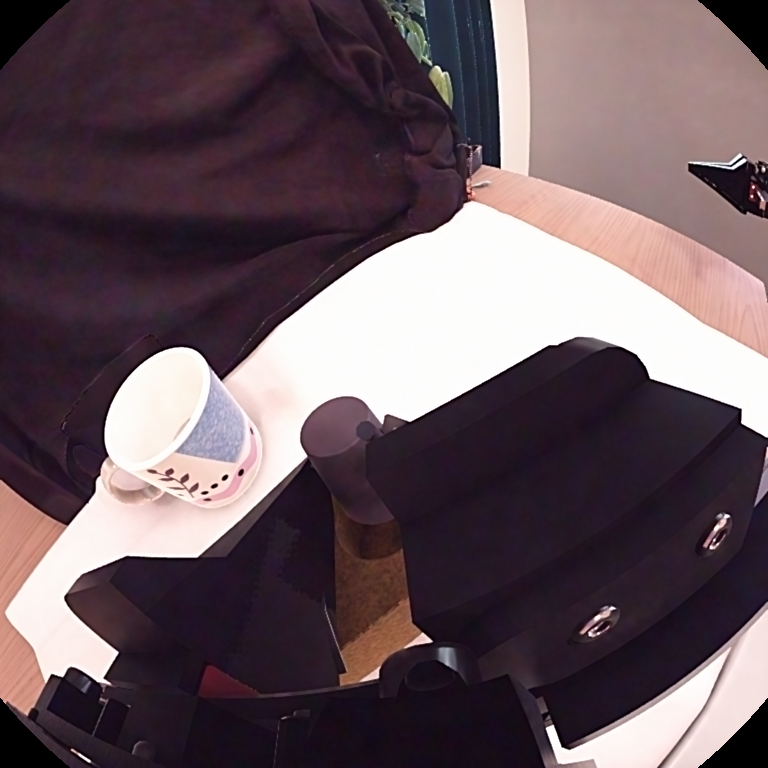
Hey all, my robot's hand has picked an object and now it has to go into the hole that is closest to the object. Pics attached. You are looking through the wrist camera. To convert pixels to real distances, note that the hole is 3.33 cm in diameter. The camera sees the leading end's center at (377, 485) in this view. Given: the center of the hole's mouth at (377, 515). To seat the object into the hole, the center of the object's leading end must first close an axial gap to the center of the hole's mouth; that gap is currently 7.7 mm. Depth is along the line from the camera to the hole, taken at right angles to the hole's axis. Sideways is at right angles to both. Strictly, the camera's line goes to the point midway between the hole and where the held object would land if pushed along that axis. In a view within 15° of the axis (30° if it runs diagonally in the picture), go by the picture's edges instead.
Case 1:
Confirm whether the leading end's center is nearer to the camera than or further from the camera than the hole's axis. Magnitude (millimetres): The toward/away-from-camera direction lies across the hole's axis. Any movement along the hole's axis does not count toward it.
Further, 4 mm

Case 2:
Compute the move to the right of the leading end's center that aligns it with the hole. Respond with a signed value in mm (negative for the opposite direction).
-7

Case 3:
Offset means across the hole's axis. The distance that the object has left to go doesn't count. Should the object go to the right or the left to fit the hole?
It should go to the left.

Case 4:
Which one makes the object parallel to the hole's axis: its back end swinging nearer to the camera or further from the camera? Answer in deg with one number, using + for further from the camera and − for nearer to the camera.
4

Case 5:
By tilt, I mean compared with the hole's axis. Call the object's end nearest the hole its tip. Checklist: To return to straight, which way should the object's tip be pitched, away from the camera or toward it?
The tip should be pitched 4° toward the camera.

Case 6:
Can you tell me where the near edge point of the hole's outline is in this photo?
(403, 547)

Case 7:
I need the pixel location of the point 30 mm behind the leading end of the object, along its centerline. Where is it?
(340, 434)

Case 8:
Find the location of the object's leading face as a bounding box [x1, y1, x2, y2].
[339, 450, 418, 524]

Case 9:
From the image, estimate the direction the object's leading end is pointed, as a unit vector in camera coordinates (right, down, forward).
[0.34, 0.69, 0.64]

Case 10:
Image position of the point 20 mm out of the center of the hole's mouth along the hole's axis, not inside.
(352, 486)

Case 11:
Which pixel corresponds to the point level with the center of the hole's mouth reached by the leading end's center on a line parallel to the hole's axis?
(385, 496)
